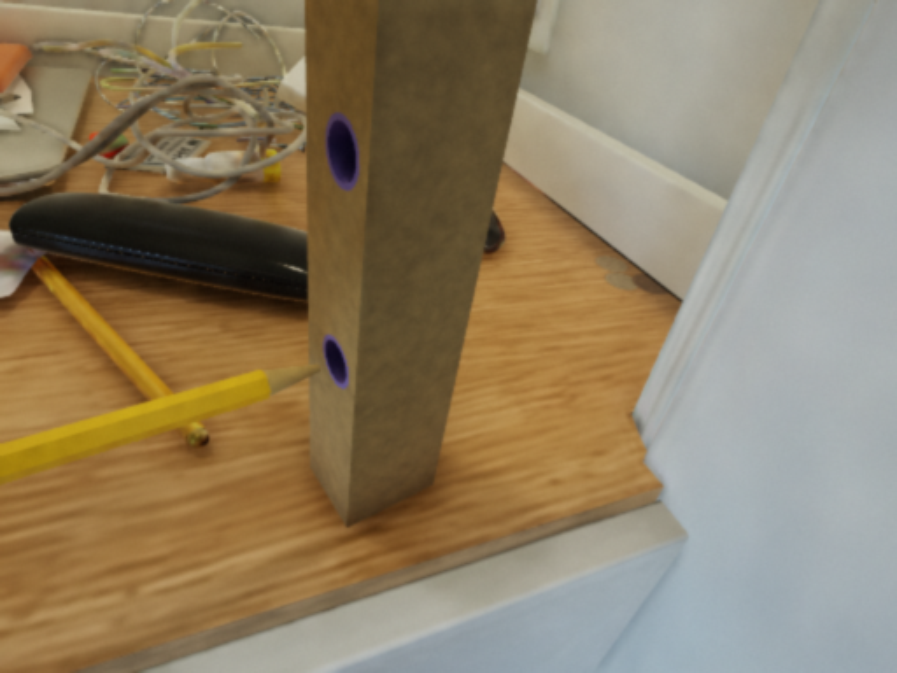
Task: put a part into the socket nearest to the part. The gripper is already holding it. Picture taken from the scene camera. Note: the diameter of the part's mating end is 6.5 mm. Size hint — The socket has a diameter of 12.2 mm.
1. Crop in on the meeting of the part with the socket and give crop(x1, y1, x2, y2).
crop(220, 270, 400, 450)
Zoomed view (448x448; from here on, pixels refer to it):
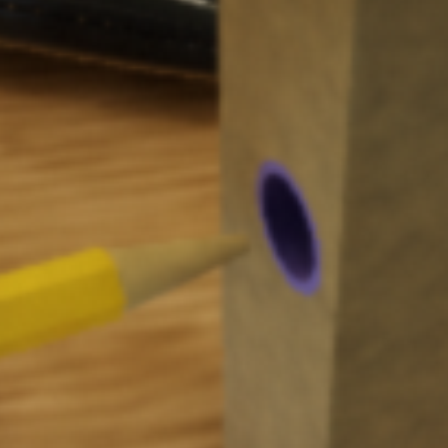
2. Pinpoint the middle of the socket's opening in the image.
(287, 227)
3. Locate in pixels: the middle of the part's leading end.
(246, 242)
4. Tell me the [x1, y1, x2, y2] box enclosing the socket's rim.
[262, 172, 314, 282]
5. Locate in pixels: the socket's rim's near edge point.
(308, 221)
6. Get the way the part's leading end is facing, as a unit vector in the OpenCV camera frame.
[0.79, -0.25, 0.56]
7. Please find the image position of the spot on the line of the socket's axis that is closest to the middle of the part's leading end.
(253, 238)
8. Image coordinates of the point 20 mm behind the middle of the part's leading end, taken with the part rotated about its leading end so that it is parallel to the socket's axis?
(56, 301)
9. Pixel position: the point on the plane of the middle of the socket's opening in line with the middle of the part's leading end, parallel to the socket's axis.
(280, 231)
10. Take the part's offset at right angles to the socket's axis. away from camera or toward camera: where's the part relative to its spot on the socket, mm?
away from camera, 2.5 mm
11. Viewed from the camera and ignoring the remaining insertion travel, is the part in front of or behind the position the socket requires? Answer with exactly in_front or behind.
behind
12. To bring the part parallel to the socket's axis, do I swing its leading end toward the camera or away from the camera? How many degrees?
Toward, 1°
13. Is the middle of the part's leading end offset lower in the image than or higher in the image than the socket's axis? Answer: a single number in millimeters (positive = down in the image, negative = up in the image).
0.2
